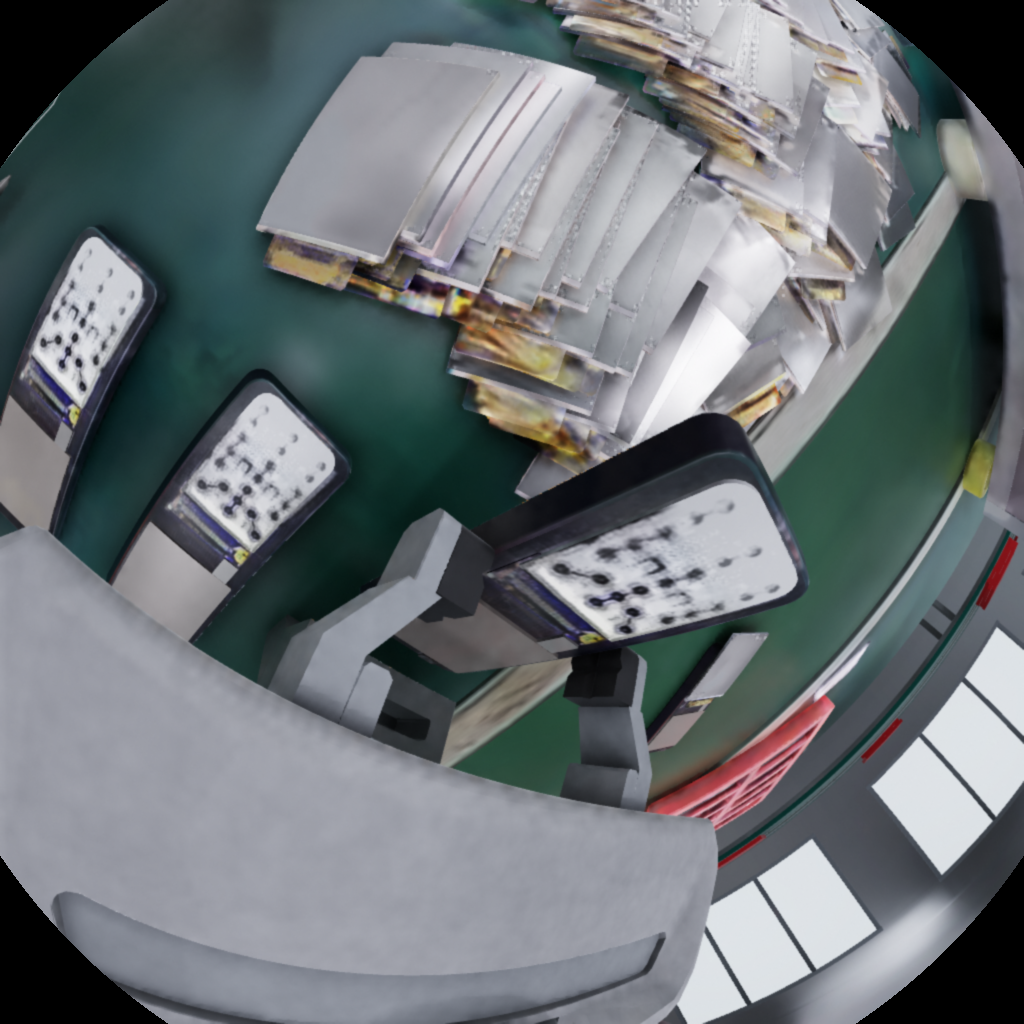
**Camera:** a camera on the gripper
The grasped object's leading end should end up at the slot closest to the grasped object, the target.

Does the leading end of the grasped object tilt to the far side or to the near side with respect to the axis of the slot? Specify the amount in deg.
4.8° to the far side
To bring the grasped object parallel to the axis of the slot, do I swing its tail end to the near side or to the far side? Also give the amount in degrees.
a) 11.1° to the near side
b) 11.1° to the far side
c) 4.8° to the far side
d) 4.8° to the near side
c
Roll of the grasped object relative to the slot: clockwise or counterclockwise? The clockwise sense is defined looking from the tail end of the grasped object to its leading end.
Clockwise
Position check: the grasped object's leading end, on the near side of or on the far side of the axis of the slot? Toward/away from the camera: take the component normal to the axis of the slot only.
Far side
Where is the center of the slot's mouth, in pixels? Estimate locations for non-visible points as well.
(377, 708)
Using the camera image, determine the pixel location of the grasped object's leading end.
(404, 635)
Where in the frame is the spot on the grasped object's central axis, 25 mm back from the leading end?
(443, 625)
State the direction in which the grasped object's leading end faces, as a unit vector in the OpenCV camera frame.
[-0.69, 0.35, 0.63]
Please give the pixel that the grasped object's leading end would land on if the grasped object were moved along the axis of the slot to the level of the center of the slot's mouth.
(383, 640)
